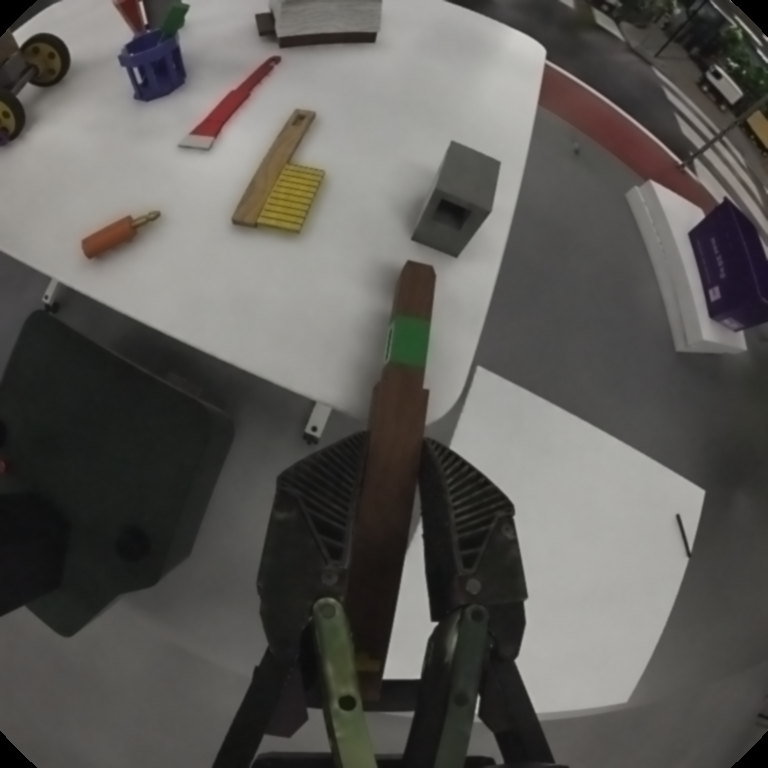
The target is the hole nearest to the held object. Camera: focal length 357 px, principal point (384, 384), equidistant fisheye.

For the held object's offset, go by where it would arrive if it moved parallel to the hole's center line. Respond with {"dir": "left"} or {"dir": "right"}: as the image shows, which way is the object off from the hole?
{"dir": "left"}

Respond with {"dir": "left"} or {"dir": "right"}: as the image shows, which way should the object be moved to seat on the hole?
{"dir": "right"}

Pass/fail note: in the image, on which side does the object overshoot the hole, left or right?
Left

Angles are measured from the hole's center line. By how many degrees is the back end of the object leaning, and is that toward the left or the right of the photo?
9°, toward the right.

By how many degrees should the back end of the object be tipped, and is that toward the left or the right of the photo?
9°, toward the left.

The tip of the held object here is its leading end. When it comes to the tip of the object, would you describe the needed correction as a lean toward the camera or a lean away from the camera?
Away

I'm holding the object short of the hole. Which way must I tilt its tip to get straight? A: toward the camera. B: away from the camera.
B

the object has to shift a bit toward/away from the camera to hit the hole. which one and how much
toward, 7.8 mm

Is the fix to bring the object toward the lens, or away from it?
Toward the lens, 7.8 mm.

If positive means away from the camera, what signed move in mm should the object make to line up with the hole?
-7.8 mm
